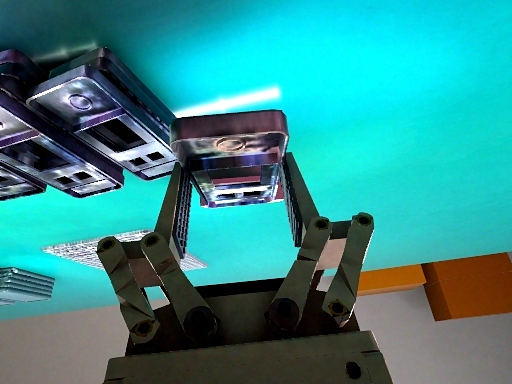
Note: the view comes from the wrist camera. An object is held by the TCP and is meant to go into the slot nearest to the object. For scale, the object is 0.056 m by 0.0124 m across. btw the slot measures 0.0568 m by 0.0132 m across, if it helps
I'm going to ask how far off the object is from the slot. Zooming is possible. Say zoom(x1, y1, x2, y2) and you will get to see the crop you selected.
zoom(160, 90, 340, 270)
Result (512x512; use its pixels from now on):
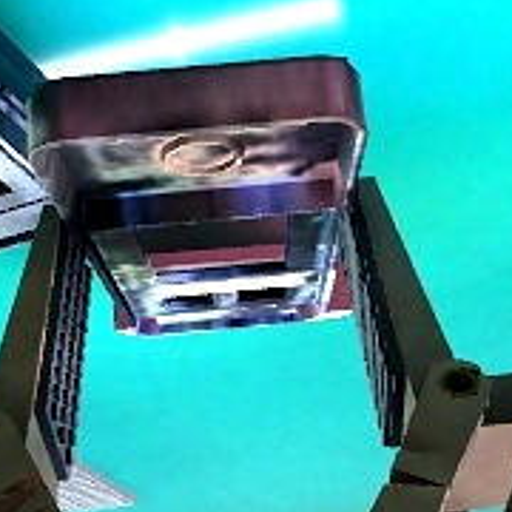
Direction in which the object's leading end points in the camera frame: [-0.01, 0.28, 0.96]
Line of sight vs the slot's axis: 5°
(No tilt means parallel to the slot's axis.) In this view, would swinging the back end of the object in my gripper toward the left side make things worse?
Yes
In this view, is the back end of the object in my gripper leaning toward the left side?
Yes
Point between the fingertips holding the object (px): (213, 221)
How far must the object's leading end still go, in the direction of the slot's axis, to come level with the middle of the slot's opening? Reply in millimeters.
Hard to tell from nearly end-on: about 15 to 45 mm. A side view would settle it.
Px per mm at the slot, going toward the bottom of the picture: 3.1
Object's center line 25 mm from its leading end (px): (224, 286)
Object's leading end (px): (228, 310)
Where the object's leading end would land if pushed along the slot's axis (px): (227, 314)
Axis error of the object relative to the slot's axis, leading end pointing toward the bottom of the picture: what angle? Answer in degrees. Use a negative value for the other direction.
12
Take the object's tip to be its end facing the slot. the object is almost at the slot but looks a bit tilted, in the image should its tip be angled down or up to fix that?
its tip should be angled up.
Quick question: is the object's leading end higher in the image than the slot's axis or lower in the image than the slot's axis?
Lower
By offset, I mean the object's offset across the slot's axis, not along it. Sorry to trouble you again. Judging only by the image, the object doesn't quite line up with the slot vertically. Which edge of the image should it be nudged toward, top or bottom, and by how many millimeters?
Top, 10.7 mm
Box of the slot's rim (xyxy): [145, 254, 323, 308]
